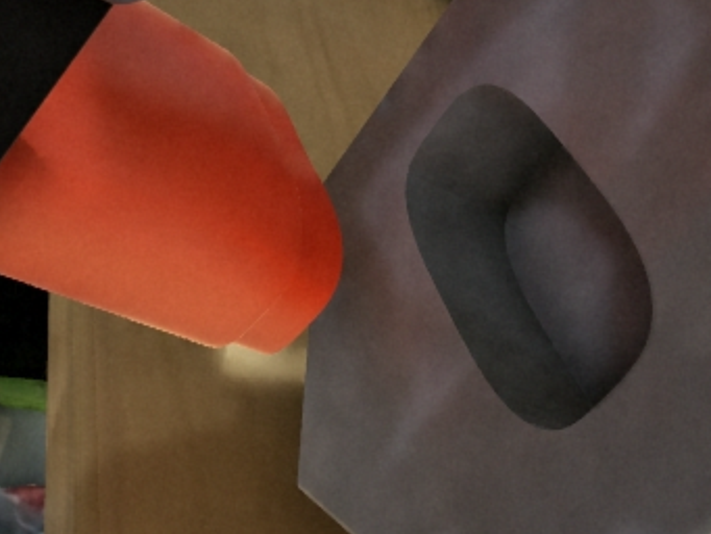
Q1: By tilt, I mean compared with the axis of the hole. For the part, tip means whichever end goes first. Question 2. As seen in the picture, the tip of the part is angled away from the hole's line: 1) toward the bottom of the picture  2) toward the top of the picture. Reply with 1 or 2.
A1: 1

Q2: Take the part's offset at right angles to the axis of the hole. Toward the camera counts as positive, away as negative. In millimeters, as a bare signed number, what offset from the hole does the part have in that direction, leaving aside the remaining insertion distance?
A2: -23.6

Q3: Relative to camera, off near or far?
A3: Far

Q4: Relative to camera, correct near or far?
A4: Near

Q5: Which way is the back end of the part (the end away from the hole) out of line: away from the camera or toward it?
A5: Toward it

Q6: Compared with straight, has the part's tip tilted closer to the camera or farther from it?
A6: Farther from the camera.

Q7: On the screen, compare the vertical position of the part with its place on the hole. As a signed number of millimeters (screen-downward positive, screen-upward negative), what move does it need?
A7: -6.9 mm
